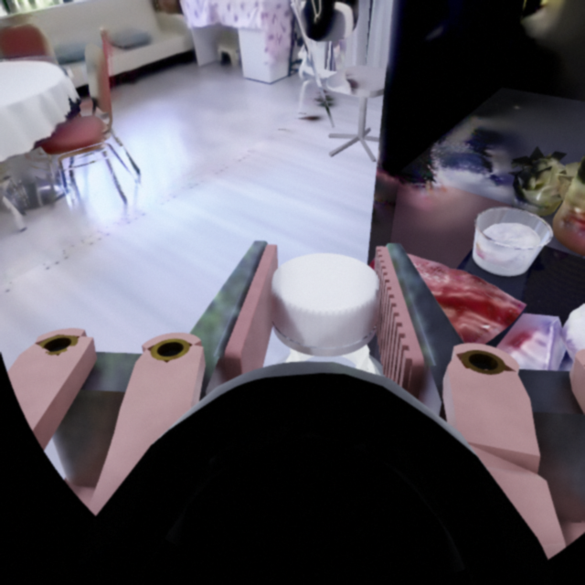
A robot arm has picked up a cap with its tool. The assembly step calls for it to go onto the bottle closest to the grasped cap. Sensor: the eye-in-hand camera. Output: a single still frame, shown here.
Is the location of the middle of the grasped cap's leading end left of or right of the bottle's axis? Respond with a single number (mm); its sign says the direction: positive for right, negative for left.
-1.7

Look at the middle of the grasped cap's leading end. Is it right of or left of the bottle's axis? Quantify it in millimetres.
left, 1.7 mm

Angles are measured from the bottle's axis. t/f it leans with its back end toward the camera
false

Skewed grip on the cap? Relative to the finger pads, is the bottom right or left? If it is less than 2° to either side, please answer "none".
none

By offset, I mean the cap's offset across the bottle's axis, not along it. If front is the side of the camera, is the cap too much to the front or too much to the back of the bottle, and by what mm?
Too much to the front, 1.5 mm.

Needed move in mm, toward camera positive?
-1.5 mm
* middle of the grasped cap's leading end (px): (324, 321)
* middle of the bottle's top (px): (329, 348)
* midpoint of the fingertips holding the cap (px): (325, 276)
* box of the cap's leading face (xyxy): [272, 292, 376, 357]
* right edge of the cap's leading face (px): (376, 322)
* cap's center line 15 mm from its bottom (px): (325, 277)
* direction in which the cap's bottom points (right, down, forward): [0.02, 0.83, 0.56]
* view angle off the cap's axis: 52°
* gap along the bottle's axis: 14.2 mm
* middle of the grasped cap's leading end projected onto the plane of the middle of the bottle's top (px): (323, 351)
